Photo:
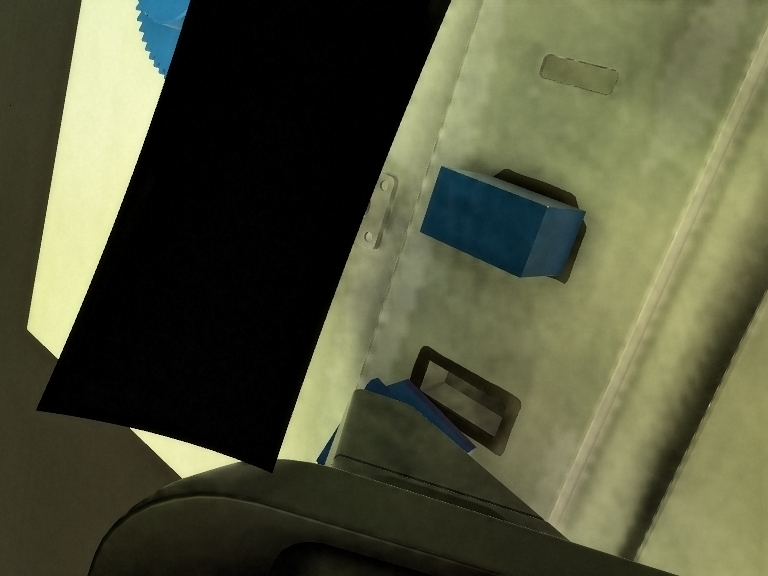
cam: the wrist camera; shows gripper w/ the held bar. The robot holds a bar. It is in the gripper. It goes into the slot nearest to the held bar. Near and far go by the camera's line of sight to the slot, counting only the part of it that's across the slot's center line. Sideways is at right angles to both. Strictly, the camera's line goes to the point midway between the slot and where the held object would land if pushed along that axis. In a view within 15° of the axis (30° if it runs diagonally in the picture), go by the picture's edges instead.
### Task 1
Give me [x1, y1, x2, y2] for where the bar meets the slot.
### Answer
[360, 350, 530, 520]
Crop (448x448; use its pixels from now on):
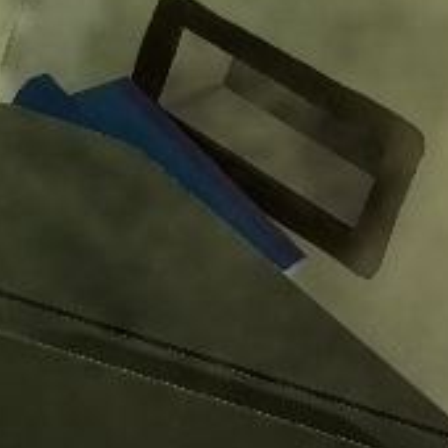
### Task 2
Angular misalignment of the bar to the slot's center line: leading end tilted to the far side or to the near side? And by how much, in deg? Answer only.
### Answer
0 deg
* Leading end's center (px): (191, 194)
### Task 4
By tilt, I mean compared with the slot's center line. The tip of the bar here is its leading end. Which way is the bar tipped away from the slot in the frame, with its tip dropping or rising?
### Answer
rising
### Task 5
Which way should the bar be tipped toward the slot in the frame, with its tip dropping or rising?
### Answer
dropping
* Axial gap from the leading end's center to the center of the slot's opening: 8.5 mm
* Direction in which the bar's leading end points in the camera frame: [0.58, -0.08, 0.81]
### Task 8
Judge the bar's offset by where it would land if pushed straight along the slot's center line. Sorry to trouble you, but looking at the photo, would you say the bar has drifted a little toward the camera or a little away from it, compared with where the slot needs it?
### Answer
away
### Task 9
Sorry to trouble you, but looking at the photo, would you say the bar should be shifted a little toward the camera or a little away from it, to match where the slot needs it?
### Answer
toward
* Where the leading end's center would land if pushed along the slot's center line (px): (252, 171)
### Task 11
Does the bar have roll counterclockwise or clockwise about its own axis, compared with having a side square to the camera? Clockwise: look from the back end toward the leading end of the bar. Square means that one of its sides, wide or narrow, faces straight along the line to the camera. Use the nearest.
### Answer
Counterclockwise
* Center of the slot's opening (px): (263, 126)
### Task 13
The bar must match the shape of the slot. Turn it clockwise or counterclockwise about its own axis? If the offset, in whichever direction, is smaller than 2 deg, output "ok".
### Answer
Counterclockwise
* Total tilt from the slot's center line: 3 deg
